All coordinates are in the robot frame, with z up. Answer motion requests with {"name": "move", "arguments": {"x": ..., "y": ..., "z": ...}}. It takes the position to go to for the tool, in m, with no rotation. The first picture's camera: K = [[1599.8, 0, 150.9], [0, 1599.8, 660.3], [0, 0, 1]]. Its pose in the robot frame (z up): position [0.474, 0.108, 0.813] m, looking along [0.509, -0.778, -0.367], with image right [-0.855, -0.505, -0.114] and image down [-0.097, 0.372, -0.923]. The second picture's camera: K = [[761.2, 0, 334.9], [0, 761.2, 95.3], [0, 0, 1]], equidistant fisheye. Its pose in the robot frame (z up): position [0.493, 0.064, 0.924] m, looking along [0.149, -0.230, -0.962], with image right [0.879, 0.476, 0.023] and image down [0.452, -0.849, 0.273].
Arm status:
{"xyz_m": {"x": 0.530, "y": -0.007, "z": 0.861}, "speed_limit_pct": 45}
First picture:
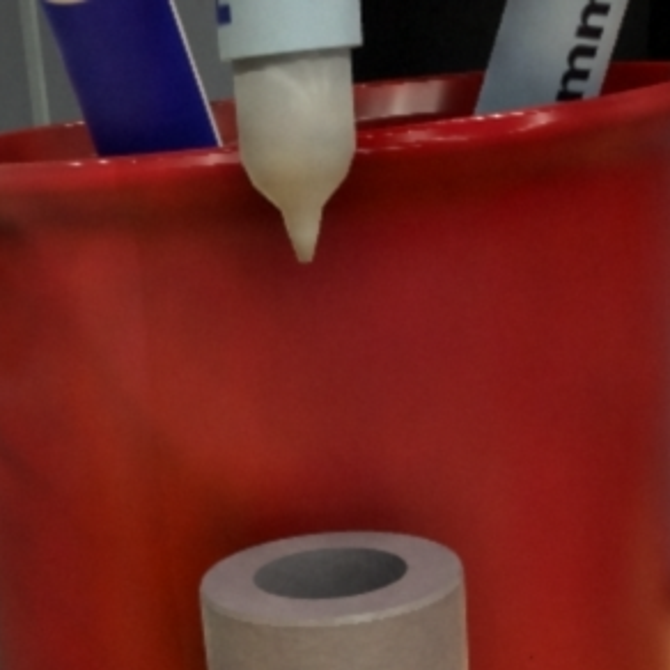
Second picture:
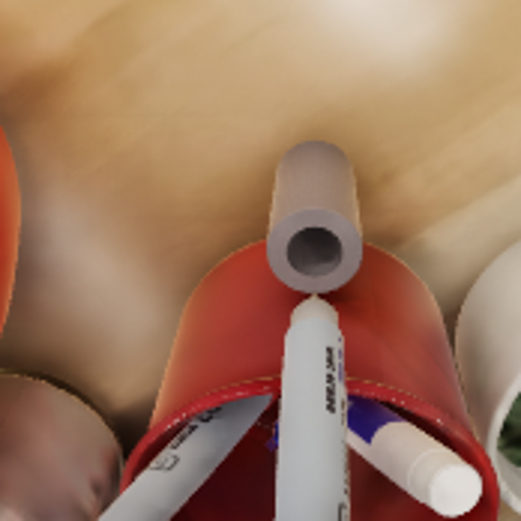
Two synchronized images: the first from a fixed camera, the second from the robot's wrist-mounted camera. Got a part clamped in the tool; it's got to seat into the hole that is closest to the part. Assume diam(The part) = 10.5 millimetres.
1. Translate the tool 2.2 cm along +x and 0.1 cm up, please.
{"name": "move", "arguments": {"x": 0.552, "y": -0.007, "z": 0.862}}

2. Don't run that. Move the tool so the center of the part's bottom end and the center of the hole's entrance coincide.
{"name": "move", "arguments": {"x": 0.532, "y": -0.011, "z": 0.834}}
